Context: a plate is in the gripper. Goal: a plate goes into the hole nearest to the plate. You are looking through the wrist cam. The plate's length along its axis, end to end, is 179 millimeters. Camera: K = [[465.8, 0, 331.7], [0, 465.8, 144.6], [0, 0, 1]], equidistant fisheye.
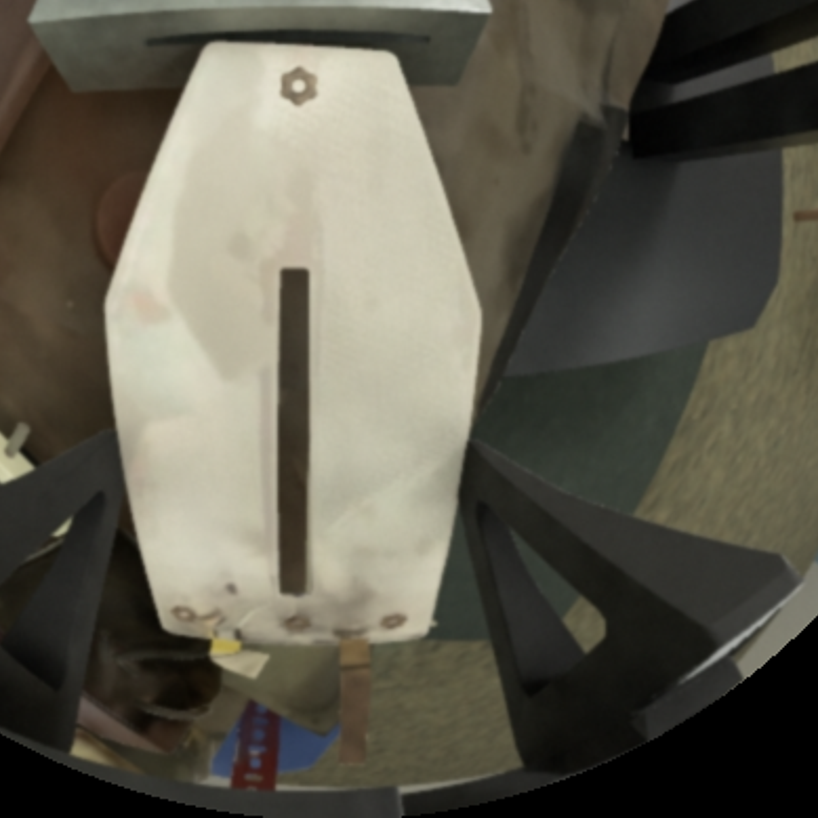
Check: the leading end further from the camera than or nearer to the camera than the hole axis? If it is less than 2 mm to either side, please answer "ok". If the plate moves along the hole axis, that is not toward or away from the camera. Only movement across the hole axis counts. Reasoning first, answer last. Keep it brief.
Leading end at (296, 42), hole at (285, 35)
Gap along the axis ≈ 1.8 mm
Pushed straight in, it lands at (296, 36)
Its miss has a component of 0.5 px further from the camera
Scale that way ≈ 3.2 px/mm
Offset = 0.5 / 3.2 = 0.2 mm
Final answer: ok

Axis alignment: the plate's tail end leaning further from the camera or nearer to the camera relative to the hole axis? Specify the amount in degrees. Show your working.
If it were straight, the plate would be seen about 49° from end-on
It's seen about 71° from end-on
Its tail end leans 71 - 49 = 22° further from the camera, so its leading end points nearer to the camera
Final answer: Further, 22 degrees

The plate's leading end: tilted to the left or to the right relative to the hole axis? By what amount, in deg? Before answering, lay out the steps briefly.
Leading end at (296, 42)
50 mm back along its center line: (290, 291)
If it were straight, that would be at (299, 293)
The difference has a component of 7.7 px to the left
At about 5.69 px/mm, that's 7.7 / 5.69 = 1.4 mm
Its tail end leans asin(1.4 / 50) = 2° that way, so its leading end points to the right
Final answer: Right, 2 degrees
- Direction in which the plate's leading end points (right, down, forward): [0.01, -0.99, 0.11]
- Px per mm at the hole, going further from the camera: 3.2
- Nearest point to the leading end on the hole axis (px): (285, 42)
